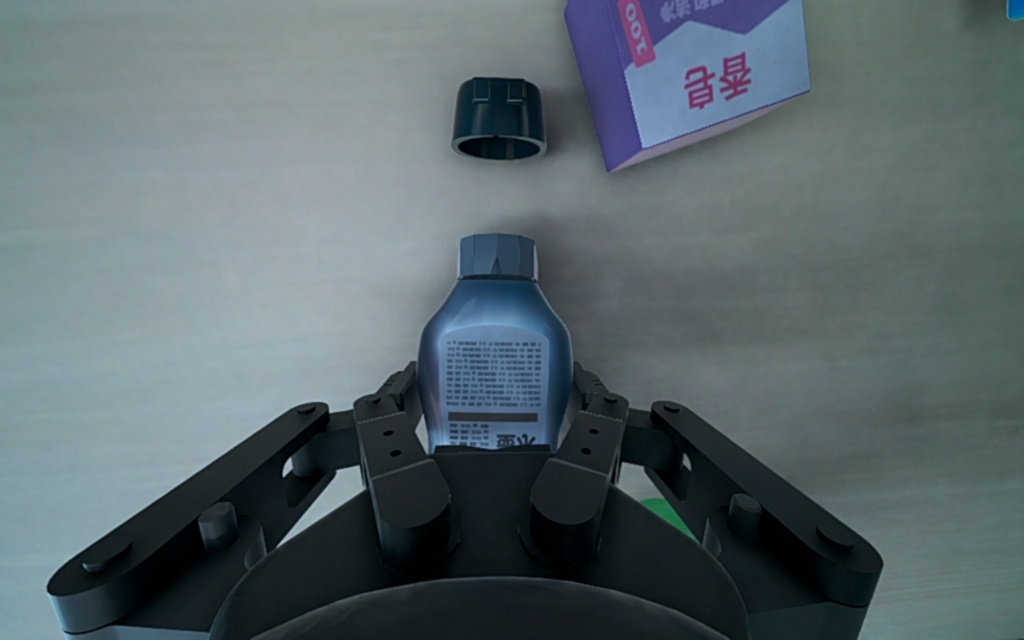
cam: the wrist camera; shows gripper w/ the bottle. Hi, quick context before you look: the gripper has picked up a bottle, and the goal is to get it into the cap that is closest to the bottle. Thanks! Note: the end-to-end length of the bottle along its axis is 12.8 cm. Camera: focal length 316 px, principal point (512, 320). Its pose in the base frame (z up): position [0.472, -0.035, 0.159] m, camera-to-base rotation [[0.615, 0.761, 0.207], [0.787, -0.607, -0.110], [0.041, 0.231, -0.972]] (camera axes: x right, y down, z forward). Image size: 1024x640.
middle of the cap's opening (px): (499, 149)
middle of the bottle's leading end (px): (497, 244)
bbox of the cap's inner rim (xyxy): [457, 136, 540, 159]
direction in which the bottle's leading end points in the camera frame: [0.02, -1.00, 0.02]
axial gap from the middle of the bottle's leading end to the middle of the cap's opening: 38.7 mm
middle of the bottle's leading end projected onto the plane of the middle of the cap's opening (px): (498, 147)

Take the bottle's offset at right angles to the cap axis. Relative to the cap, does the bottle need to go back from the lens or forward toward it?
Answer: Back from the lens, 2.6 mm.

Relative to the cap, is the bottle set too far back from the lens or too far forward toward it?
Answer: Too far forward toward the lens, 2.6 mm.

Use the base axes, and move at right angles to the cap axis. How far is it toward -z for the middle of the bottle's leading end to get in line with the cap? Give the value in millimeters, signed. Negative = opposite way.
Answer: 2.6

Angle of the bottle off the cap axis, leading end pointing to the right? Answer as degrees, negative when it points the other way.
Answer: 1

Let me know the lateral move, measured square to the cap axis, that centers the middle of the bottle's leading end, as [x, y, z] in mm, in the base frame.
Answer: [0.1, 0.2, -2.6]

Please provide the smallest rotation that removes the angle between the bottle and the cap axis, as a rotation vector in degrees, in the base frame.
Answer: [10, 12, 1]

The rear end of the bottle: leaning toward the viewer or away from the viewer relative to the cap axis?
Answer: toward

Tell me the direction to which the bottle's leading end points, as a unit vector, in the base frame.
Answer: [-0.74, 0.62, -0.25]
